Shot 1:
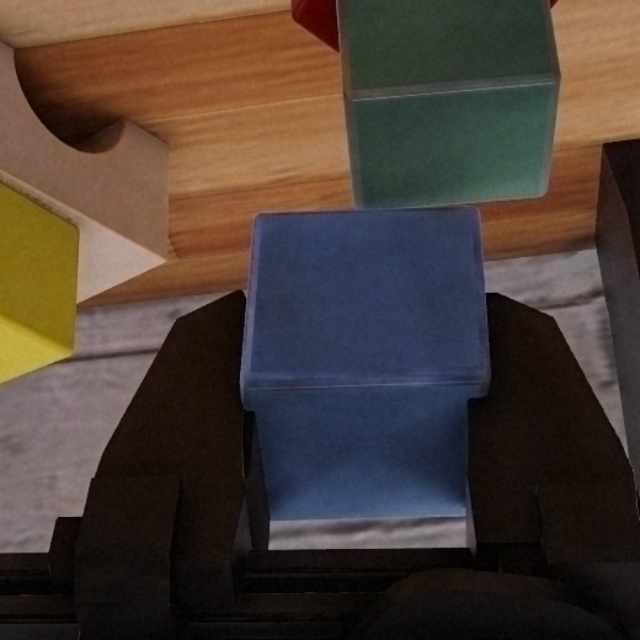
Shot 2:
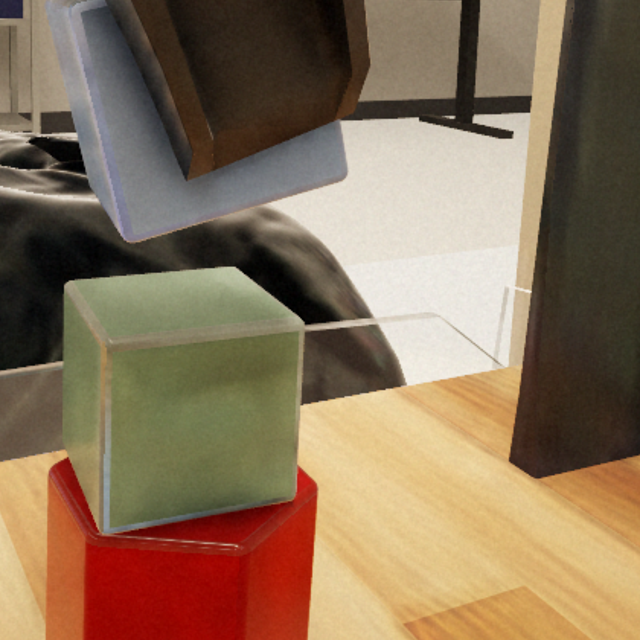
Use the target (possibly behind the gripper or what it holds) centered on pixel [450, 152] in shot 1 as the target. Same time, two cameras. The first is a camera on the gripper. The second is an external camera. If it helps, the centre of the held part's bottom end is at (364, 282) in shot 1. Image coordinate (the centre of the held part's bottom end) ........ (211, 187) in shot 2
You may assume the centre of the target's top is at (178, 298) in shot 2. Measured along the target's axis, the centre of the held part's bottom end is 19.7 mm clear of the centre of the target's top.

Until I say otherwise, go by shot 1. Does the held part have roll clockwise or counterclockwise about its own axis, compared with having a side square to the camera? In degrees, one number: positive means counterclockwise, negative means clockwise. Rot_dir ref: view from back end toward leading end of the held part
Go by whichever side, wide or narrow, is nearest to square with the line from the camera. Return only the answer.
-3.9
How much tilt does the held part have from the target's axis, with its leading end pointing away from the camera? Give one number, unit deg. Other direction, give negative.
13.9
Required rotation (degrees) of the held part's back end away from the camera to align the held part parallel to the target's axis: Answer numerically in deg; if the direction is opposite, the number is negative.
13.9
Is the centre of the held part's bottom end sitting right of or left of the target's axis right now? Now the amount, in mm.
Left, 13.5 mm
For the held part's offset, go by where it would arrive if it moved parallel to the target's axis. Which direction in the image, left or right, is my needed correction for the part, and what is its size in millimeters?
Right, 13.5 mm
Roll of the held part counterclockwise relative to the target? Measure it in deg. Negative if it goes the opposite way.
-3.1
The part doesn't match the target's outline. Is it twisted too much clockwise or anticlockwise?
clockwise
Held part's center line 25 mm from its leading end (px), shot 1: (375, 429)
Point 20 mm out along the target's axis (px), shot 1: (464, 275)
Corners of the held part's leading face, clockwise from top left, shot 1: (252, 208), (479, 200), (464, 349), (260, 355)
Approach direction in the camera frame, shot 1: [-0.03, -0.87, 0.48]
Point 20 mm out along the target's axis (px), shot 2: (179, 167)
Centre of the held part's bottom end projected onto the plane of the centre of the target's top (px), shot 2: (209, 327)
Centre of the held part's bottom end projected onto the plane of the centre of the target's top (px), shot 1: (355, 161)
